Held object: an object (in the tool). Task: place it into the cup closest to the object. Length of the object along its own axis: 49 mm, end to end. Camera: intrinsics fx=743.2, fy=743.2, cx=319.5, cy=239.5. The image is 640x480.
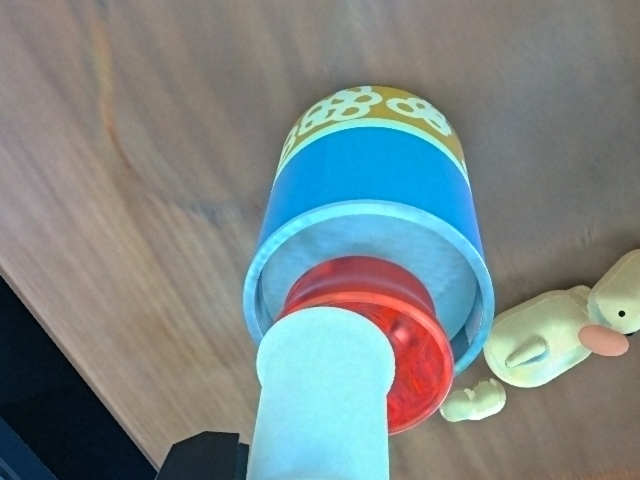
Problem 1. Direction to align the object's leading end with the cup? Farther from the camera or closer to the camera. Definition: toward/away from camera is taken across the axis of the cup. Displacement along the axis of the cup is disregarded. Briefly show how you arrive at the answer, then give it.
Leading end at (325, 362), cup at (356, 372)
Gap along the axis ≈ 17.1 mm
Pushed straight in, it lands at (330, 312)
Its miss has a component of 57.8 px closer to the camera
Scale that way ≈ 3.2 px/mm
Offset = 57.8 / 3.2 = 18.1 mm
Answer: farther
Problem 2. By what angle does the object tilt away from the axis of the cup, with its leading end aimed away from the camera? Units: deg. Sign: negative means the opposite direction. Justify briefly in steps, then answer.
If it were straight, the object would be seen about 42° from end-on
It's seen about 38° from end-on
Its rear end leans 42 - 38 = 4° closer to the camera, so its leading end points farther from the camera
Answer: 4
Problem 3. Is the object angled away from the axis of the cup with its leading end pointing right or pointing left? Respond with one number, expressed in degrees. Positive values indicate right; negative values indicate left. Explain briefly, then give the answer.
Leading end at (325, 362)
30 mm back along its center line: (319, 467)
If it were straight, that would be at (314, 476)
The difference has a component of 4.0 px right
At about 5.61 px/mm, that's 4.0 / 5.61 = 0.7 mm
Its rear end leans asin(0.7 / 30) = 1° that way, so its leading end points left
Answer: -1
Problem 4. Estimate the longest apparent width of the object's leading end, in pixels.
137
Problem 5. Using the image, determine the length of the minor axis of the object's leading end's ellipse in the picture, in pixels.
109
